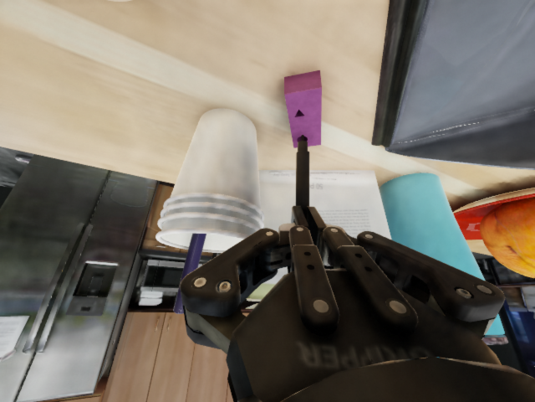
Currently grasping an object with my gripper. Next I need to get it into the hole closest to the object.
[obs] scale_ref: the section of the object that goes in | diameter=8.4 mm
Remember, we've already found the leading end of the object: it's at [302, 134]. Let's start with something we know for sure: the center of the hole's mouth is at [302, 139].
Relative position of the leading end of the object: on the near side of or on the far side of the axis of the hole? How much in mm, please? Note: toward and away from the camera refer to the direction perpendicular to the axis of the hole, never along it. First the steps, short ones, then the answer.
Leading end at [302, 134], hole at [302, 139]
Gap along the axis ≈ 2.9 mm
Pushed straight in, it lands at [302, 132]
Its miss has a component of 7.4 px to the near side
Scale that way ≈ 0.78 px/mm
Offset = 7.4 / 0.78 = 9.5 mm
Answer: near side, 9.5 mm

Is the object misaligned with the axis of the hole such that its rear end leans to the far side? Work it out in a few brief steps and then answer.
If it were straight, the object would be seen about 49° from end-on
It's seen about 66° from end-on
Its rear end leans 66 - 49 = 17° to the far side, so its leading end points to the near side
Answer: yes

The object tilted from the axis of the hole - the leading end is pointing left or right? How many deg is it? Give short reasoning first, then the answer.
Leading end at [302, 134]
50 mm back along its center line: [302, 193]
If it were straight, that would be at [305, 187]
The difference has a component of 3.1 px left
At about 1.29 px/mm, that's 3.1 / 1.29 = 2.4 mm
Its rear end leans asin(2.4 / 50) = 3° that way, so its leading end points right
Answer: right, 3 deg

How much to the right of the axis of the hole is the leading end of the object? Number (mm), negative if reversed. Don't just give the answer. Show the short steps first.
Leading end at [302, 134], hole at [302, 139]
Gap along the axis ≈ 2.9 mm
Pushed straight in, it lands at [302, 132]
Its miss has a component of 0.7 px right
Scale that way ≈ 1.16 px/mm
Offset = 0.7 / 1.16 = 0.6 mm
Answer: 0.6
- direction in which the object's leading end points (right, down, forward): [0.03, -0.99, 0.11]
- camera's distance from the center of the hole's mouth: 19.4 cm
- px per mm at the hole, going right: 1.1
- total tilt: 17 deg
